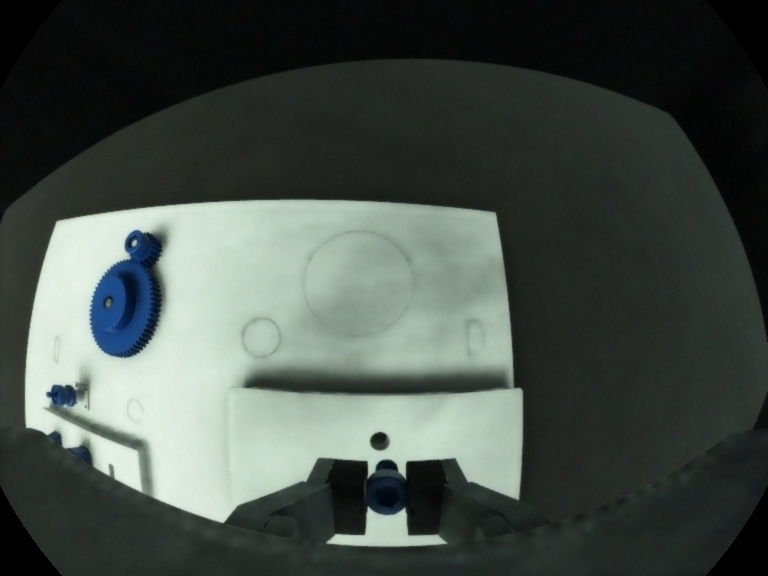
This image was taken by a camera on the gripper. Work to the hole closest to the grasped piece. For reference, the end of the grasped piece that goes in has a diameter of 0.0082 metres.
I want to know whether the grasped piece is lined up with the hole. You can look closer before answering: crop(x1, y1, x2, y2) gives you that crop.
crop(350, 400, 450, 500)
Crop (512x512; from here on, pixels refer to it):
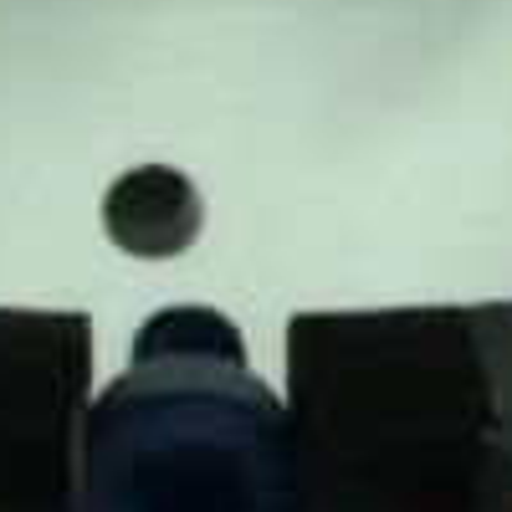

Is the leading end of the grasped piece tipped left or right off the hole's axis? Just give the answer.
Right

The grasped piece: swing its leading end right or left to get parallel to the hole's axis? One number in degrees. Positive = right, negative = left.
-6.3

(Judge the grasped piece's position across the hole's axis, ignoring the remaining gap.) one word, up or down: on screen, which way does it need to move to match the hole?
up

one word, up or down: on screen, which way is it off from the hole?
down

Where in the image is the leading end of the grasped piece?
[187, 353]

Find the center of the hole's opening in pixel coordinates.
[154, 211]

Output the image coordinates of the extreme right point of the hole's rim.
[203, 210]

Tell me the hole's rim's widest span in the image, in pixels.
99

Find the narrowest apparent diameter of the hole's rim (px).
92

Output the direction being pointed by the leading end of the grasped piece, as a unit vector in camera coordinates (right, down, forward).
[0.02, 0.31, 0.95]

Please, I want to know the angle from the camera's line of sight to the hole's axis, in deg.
13.3

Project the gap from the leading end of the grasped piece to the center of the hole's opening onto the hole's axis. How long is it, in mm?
Unclear when looking along the axis: probably 28 to 44 mm. A side view would settle it.

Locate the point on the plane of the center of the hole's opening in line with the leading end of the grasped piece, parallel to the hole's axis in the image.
[152, 252]

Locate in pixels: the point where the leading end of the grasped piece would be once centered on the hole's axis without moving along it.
[190, 302]
